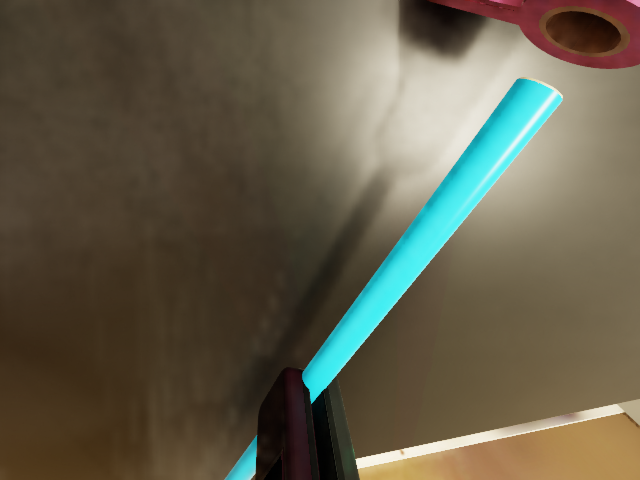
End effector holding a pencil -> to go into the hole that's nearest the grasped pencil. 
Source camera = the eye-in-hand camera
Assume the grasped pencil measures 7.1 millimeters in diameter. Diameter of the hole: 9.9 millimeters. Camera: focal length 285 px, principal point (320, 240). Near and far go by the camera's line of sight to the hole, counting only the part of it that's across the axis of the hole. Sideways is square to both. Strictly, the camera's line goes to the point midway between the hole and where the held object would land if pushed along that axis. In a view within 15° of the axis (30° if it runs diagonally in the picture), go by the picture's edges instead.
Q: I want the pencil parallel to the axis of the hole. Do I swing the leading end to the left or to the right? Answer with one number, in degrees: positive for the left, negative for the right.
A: 1.4
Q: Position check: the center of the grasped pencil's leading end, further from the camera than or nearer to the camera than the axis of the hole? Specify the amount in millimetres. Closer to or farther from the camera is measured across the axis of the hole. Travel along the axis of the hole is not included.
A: 1.9 mm nearer
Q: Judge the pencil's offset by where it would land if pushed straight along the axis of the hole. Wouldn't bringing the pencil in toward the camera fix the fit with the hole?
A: No
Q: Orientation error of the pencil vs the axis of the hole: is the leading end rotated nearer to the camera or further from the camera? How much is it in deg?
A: 3.7° nearer
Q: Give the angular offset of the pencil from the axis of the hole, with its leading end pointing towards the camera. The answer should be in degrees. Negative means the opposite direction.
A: 3.7
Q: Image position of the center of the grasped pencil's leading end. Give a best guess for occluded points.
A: (540, 88)
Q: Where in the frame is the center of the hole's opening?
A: (580, 33)
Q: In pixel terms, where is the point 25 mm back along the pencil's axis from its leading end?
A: (436, 221)
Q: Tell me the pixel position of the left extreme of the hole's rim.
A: (546, 21)
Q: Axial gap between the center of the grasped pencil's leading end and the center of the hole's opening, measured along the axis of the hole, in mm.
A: 8.6 mm
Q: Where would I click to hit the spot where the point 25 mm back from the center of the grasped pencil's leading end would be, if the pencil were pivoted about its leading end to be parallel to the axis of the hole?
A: (438, 224)
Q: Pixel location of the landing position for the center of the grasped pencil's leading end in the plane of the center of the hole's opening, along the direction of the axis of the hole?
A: (585, 26)
